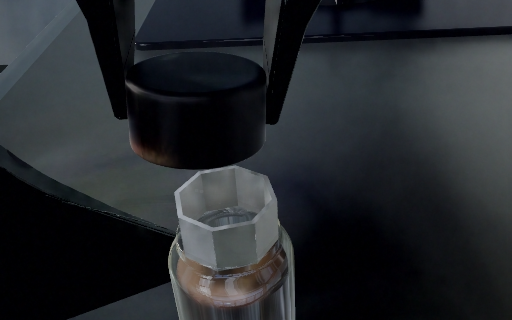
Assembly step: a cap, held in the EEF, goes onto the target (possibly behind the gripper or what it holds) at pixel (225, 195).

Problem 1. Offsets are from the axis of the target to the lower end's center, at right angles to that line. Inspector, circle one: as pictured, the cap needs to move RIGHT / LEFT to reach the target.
Right

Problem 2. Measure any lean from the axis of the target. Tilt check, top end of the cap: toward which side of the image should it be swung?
Left

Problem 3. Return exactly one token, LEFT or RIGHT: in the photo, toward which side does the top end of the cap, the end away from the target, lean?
RIGHT

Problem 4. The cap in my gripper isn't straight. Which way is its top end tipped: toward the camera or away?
Away from the camera.
